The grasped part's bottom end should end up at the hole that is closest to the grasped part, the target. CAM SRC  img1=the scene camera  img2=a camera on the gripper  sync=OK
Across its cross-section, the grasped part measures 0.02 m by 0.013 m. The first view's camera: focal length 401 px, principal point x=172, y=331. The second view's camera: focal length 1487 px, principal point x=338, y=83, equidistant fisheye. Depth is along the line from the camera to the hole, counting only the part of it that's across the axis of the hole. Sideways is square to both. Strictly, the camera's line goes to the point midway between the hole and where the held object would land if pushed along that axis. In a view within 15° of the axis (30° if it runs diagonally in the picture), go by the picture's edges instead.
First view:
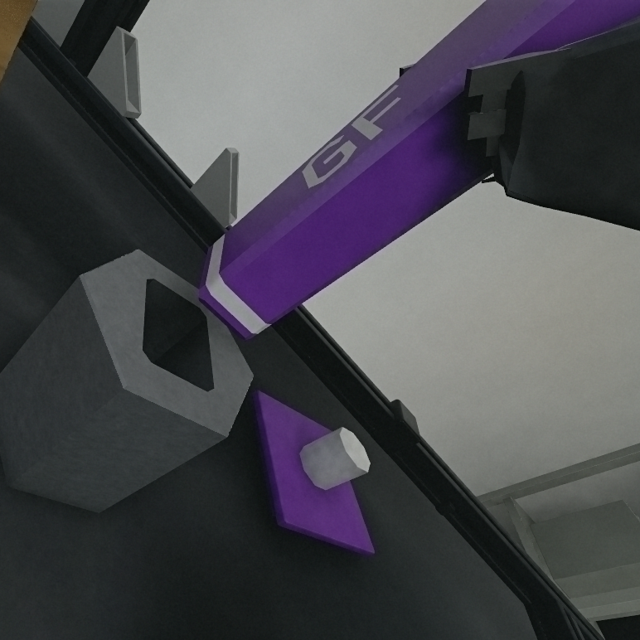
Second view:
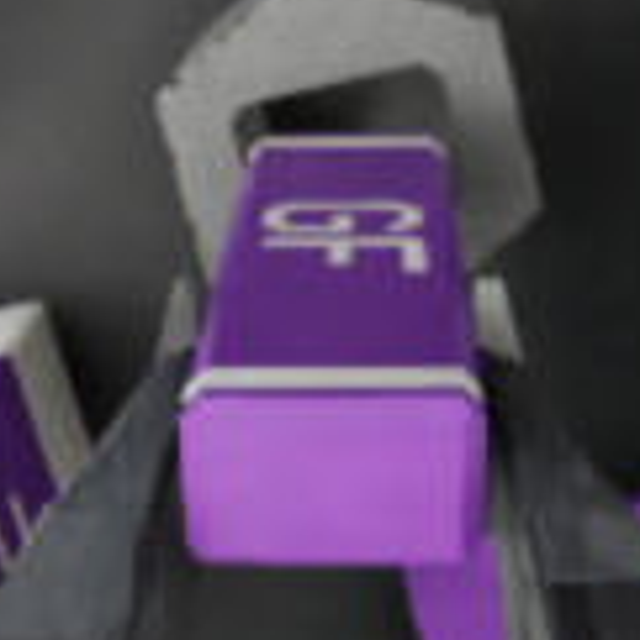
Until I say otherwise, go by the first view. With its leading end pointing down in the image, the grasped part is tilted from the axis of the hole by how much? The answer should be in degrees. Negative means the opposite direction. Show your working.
Leading end at x=222, y=295
50 mm back along its center line: x=515, y=63
If it were straight, that would be at x=507, y=48
The difference has a component of 16.7 px down in the image
At about 8.04 px/mm, that's 16.7 / 8.04 = 2.1 mm
Its back end leans asin(2.1 / 50) = 2° that way, so its leading end points up in the image
Final answer: -2
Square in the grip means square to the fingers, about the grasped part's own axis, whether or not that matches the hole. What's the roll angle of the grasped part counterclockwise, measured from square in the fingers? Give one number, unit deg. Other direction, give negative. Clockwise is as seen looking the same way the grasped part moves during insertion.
-1
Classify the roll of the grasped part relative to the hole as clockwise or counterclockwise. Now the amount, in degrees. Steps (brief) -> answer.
Across its leading end, its midline runs from x=198, y=272 to x=245, y=316
Matched to the hole, that would run from x=198, y=276 to x=244, y=312
So it's rolled about 13° clockwise
Final answer: Clockwise, 13°
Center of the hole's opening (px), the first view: x=178, y=331
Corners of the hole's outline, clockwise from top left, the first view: x=146, y=274, x=206, y=312, x=215, y=395, x=141, y=357
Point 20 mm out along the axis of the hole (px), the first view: x=250, y=268
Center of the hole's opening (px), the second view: x=350, y=157
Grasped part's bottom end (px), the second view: x=348, y=188
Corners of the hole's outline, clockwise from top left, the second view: x=225, y=109, x=437, y=58, x=472, y=204, x=265, y=251
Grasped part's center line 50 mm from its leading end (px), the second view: x=337, y=400
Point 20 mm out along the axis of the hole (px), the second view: x=345, y=206
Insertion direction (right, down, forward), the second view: [0.03, -0.20, 0.98]
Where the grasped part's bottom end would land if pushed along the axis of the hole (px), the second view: x=351, y=159
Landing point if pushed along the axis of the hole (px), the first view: x=179, y=331
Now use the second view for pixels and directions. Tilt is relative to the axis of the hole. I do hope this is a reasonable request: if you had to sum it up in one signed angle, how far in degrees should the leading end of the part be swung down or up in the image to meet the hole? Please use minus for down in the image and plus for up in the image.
-3°
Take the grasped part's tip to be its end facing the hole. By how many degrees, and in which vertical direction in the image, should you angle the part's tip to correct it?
3° down
